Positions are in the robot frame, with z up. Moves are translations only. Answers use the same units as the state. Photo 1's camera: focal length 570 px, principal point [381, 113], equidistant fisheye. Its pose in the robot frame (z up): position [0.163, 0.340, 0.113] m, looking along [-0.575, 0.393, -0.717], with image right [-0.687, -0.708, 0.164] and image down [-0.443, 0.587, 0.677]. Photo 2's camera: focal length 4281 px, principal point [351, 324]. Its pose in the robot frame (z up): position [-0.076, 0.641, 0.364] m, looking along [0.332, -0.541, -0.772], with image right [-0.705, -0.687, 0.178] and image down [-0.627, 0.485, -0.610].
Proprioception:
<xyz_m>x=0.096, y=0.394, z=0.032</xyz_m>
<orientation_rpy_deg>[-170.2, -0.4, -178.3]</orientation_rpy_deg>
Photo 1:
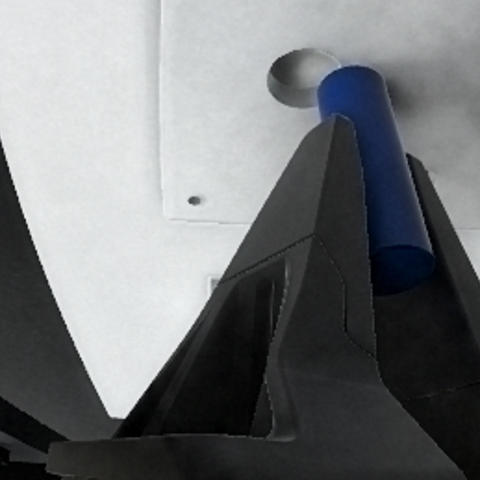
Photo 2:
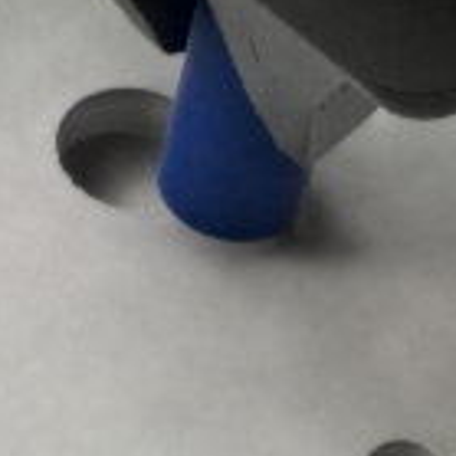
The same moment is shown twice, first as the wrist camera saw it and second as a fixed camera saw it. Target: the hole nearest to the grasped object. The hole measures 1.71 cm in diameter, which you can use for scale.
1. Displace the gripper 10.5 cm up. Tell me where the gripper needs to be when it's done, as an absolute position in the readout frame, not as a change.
x=0.096, y=0.394, z=0.137
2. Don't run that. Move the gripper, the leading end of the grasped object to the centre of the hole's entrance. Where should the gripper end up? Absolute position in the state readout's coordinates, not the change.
x=0.106, y=0.398, z=0.032
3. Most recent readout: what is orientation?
[-170.2, -0.4, -178.3]
